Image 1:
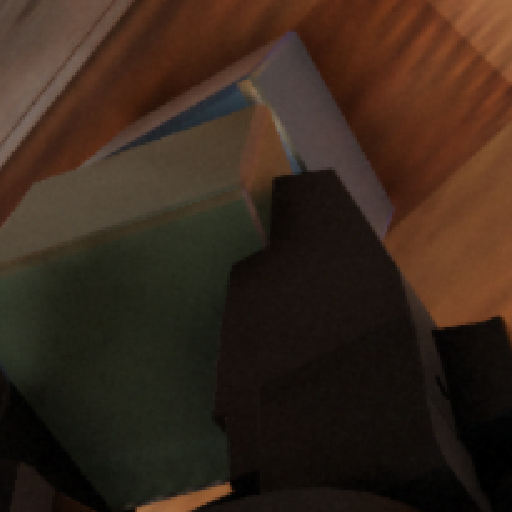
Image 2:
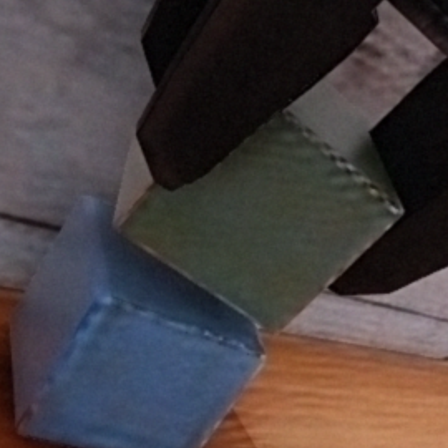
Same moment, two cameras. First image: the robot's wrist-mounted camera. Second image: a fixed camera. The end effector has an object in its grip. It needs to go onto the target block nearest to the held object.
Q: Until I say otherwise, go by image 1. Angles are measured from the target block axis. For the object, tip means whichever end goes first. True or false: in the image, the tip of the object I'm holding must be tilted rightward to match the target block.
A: True
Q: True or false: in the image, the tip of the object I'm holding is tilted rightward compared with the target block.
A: False
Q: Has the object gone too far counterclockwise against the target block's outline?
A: No
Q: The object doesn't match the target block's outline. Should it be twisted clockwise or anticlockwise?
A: anticlockwise
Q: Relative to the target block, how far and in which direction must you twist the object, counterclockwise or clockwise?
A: Twist it 11.0° counterclockwise.
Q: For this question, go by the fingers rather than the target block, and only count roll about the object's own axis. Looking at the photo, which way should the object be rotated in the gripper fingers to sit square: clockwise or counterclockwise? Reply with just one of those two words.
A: counterclockwise
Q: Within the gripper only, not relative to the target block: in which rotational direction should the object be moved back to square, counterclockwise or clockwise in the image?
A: Counterclockwise
